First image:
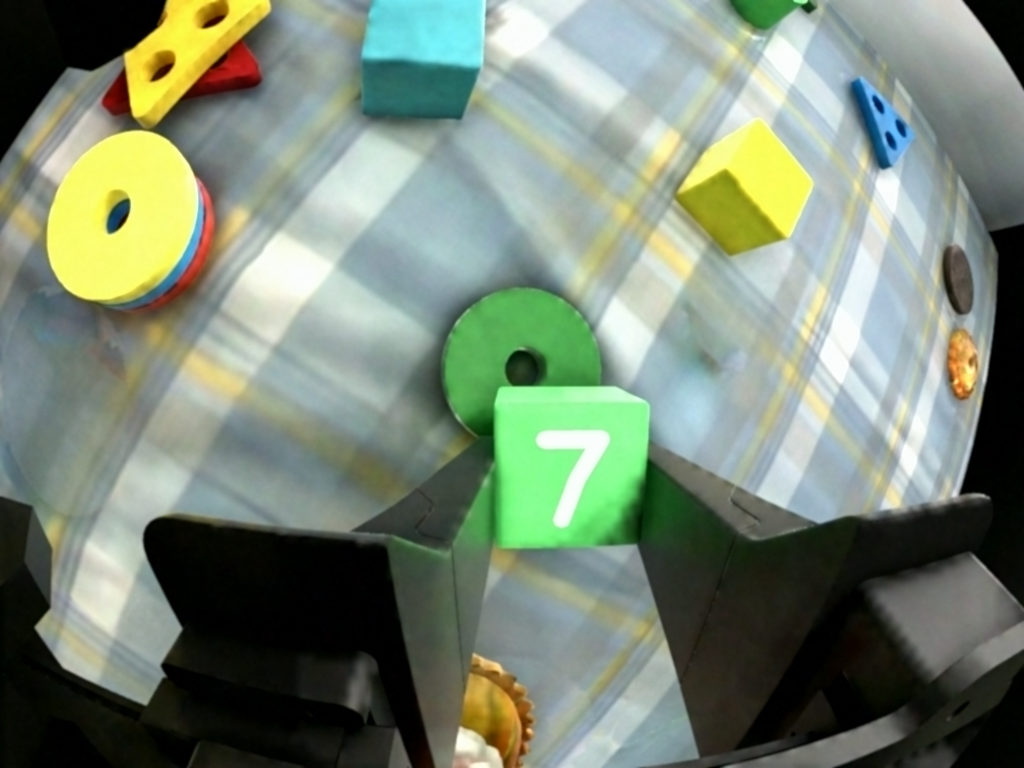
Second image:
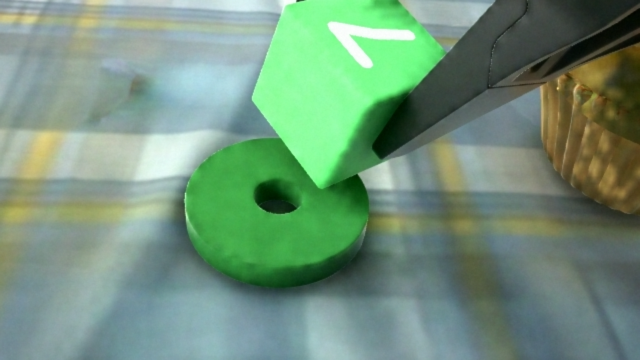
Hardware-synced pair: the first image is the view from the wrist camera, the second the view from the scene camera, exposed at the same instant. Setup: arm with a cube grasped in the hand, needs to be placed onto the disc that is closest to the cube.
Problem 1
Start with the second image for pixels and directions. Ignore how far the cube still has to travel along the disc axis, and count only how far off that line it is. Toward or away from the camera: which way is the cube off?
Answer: Away from the camera

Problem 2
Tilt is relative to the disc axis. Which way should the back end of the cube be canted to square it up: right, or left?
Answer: It should be canted left.

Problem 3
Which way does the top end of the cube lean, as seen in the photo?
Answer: Right

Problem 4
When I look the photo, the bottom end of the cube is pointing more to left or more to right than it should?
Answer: left

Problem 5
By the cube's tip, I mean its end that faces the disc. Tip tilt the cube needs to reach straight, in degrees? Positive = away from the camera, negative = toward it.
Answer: -9°

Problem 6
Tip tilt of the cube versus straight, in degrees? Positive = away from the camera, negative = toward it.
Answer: +9°

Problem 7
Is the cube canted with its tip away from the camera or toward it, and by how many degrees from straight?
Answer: Tip away from the camera, 9°

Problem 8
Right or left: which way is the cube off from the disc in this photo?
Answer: It's off to the right.
